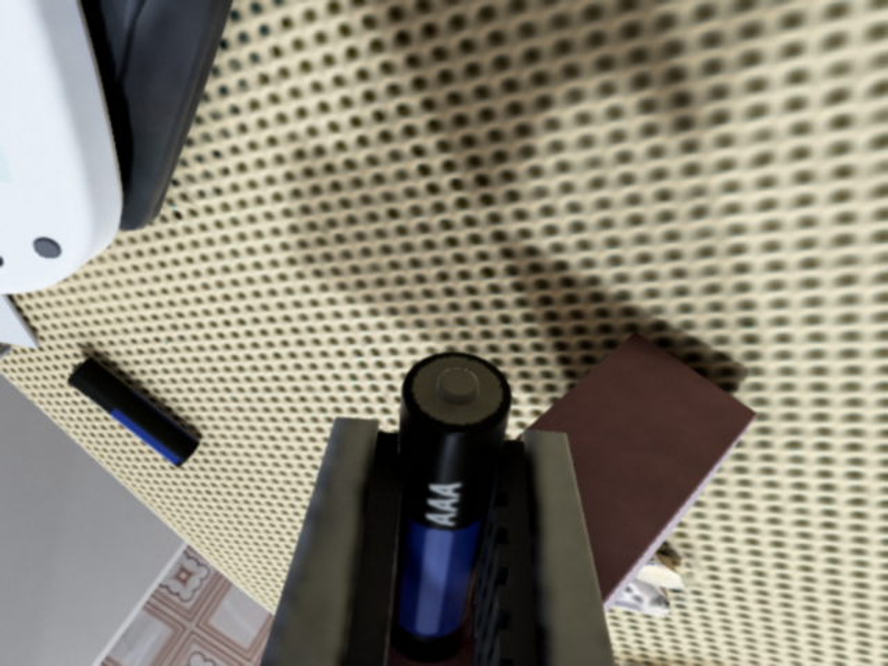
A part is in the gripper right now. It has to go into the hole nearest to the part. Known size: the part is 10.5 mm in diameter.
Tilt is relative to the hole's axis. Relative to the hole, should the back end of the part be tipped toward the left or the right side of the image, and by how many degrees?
Toward the right side, 4 degrees

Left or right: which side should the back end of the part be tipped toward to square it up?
Right
